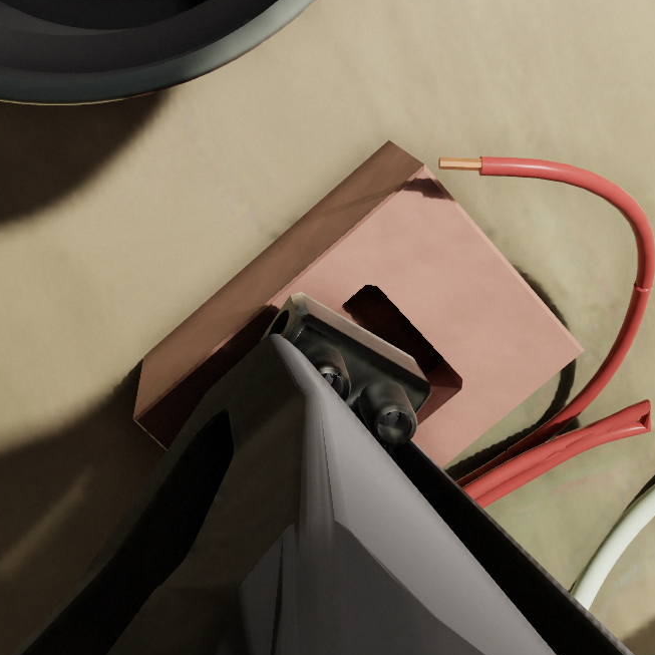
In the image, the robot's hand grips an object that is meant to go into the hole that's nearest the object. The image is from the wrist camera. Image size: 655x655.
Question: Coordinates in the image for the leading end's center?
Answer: [295, 411]
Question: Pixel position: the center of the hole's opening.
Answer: [337, 404]
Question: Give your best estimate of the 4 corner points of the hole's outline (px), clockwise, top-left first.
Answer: [204, 423], [371, 279], [467, 384], [304, 520]
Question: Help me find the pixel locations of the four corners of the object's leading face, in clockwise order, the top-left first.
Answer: [293, 285], [417, 357], [297, 528], [174, 464]
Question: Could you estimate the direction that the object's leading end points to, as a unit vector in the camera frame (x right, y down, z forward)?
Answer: [-0.08, -0.22, 0.97]
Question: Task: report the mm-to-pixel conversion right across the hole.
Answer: 6.6
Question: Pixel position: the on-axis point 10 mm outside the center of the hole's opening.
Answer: [348, 438]
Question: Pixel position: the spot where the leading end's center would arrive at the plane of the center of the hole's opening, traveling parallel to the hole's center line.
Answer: [290, 388]
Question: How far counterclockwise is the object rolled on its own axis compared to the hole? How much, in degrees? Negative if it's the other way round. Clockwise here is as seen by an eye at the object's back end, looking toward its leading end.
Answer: +16
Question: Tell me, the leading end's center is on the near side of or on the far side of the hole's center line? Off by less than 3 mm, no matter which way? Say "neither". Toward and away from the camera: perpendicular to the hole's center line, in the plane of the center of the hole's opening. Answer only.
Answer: near side
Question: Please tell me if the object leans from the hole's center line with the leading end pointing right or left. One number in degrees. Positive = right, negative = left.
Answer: -1
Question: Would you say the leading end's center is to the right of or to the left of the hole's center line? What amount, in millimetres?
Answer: 6.1 mm left
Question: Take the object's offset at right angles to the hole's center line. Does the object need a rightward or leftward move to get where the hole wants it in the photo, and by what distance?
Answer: Rightward, 6.1 mm
